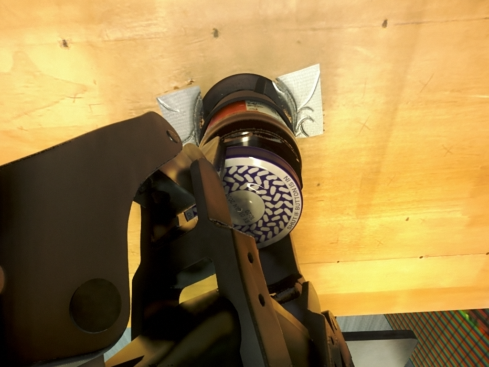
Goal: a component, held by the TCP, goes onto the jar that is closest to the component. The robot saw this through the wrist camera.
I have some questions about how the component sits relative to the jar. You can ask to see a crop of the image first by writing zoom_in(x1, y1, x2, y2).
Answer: zoom_in(110, 80, 320, 290)
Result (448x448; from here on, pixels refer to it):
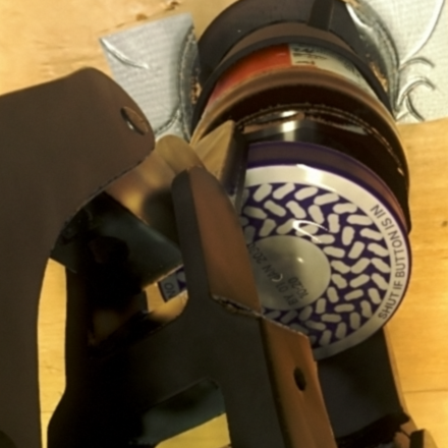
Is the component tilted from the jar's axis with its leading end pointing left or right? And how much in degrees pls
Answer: right, 1 degree
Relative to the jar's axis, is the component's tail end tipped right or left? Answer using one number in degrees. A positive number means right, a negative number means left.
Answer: -1
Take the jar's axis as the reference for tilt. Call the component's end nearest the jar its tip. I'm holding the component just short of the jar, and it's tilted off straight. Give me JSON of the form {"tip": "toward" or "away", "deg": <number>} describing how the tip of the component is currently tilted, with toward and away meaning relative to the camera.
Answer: {"tip": "toward", "deg": 4}
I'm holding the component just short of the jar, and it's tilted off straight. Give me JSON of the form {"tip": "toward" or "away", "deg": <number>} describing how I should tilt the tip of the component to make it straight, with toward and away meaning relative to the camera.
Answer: {"tip": "away", "deg": 4}
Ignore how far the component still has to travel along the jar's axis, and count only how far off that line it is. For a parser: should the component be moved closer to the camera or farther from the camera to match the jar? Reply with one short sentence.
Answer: It should be moved closer to the camera.
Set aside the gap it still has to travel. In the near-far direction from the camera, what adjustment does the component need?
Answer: Move it nearer the camera.
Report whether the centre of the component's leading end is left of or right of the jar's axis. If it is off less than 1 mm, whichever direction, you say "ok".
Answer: left
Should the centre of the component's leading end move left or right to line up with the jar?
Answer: right
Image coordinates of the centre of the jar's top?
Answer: (301, 227)
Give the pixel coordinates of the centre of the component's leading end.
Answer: (283, 255)
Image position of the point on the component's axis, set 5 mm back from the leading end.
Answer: (283, 266)
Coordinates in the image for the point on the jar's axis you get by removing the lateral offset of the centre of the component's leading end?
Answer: (302, 234)
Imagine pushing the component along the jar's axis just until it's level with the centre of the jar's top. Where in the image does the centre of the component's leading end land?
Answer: (283, 248)
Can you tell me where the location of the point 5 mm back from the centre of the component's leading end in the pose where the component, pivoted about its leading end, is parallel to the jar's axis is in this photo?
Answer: (283, 265)
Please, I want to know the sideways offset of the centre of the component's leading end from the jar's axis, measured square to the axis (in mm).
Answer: 8.1 mm
